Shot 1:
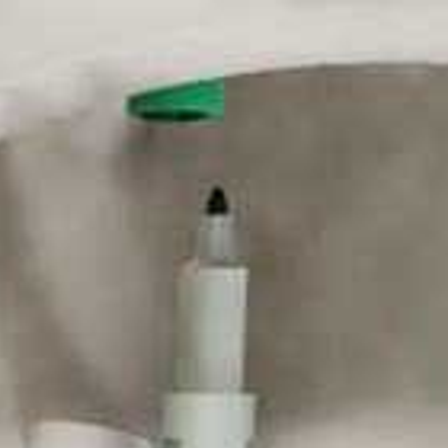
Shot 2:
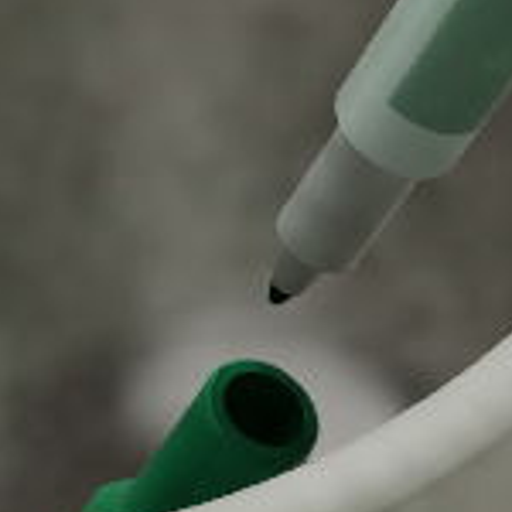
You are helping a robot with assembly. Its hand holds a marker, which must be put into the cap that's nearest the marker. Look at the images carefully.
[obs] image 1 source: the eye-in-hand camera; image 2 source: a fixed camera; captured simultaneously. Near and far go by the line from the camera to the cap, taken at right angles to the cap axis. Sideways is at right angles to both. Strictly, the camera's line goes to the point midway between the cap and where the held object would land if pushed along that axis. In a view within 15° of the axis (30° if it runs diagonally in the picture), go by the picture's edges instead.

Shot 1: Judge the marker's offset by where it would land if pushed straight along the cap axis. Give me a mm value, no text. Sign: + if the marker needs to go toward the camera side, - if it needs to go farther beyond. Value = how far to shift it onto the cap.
-2
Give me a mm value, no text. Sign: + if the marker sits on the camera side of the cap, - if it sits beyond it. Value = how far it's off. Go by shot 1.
2
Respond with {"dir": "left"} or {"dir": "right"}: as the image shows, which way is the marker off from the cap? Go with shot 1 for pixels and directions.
{"dir": "right"}
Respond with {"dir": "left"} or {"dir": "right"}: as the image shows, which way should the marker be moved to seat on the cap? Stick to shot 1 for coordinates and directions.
{"dir": "left"}
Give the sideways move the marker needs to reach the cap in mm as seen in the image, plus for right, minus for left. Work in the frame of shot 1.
-5 mm
